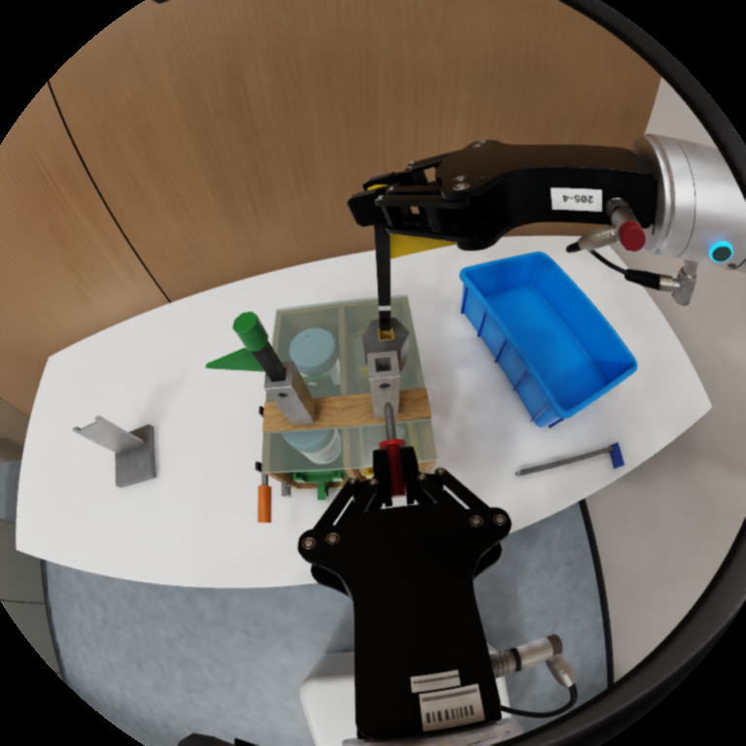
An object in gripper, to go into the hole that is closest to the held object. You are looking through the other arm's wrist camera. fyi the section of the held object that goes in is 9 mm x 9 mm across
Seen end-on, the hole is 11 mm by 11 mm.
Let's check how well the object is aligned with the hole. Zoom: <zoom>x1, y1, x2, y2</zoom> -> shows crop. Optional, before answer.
<zoom>340, 270, 440, 370</zoom>
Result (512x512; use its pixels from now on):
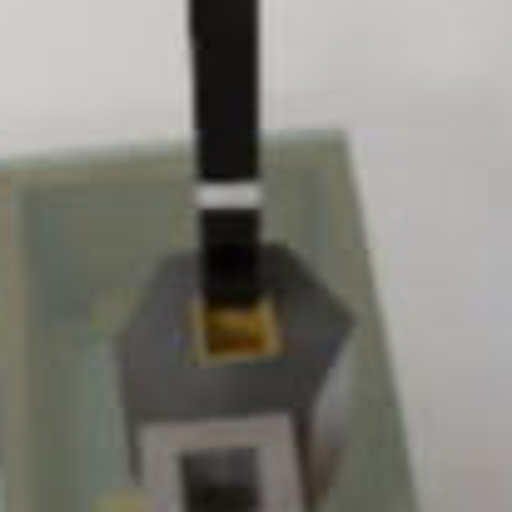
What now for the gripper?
Turn the object 6° anticlockwise, as seen from its top. Move the object 5.9 mm toward the viewer. Then slide it straight in.
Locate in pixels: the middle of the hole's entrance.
x=236, y=326
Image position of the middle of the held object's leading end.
x=232, y=294
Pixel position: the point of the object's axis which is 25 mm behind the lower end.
x=229, y=188
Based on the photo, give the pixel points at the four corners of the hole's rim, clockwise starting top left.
x=198, y=303, x=265, y=296, x=274, y=351, x=205, y=358
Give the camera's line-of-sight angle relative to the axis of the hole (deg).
37
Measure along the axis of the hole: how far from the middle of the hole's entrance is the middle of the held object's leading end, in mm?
0.8 mm
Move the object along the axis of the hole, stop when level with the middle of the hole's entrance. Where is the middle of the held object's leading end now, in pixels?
x=232, y=297
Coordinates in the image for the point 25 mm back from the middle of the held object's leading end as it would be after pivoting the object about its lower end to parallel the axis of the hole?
x=229, y=190
